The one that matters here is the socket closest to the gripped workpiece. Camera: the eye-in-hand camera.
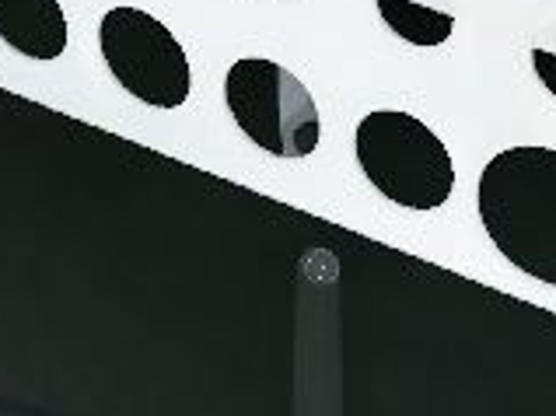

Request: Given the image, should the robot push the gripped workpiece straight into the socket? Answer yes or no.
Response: Yes. It's lined up and straight, so push it straight in.
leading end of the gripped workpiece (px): (318, 263)
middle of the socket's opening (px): (312, 139)
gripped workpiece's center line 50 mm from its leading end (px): (317, 380)
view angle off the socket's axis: 17 deg
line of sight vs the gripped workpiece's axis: 22 deg
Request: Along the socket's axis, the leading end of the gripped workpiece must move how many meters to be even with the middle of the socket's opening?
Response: Can't tell exactly at this size: probably 0.041 to 0.083 m. A closer look would settle it.
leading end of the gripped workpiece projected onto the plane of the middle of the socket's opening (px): (310, 138)
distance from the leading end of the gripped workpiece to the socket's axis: 0.001 m
